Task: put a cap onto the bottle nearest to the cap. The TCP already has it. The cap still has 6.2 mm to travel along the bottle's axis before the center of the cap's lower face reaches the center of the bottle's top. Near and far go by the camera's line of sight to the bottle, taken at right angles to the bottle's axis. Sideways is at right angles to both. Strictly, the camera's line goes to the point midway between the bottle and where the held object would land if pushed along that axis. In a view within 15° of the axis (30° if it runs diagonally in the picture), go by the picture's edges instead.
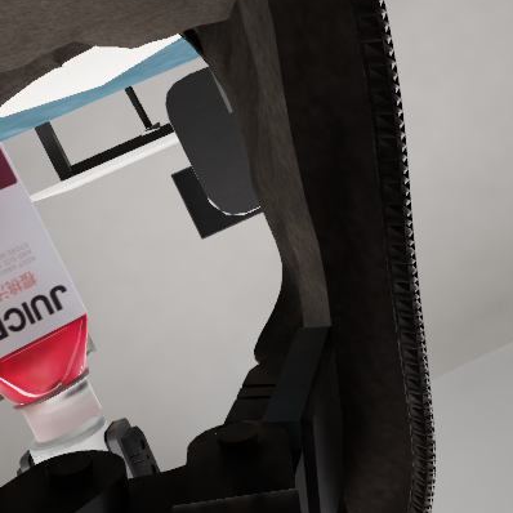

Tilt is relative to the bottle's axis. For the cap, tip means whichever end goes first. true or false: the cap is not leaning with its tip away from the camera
true

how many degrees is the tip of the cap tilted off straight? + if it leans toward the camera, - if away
+5°

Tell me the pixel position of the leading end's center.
(66, 430)

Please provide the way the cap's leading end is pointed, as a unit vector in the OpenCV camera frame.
[-0.31, -0.93, -0.21]

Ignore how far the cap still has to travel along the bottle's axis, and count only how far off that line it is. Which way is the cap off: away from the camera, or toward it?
away

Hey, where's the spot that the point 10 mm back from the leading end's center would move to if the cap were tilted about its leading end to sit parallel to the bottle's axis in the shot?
(74, 446)

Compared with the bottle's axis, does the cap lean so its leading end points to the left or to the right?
Right

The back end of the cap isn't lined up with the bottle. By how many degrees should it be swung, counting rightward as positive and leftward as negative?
+4°

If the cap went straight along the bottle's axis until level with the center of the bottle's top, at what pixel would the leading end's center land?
(61, 420)

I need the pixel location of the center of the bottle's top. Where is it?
(70, 424)
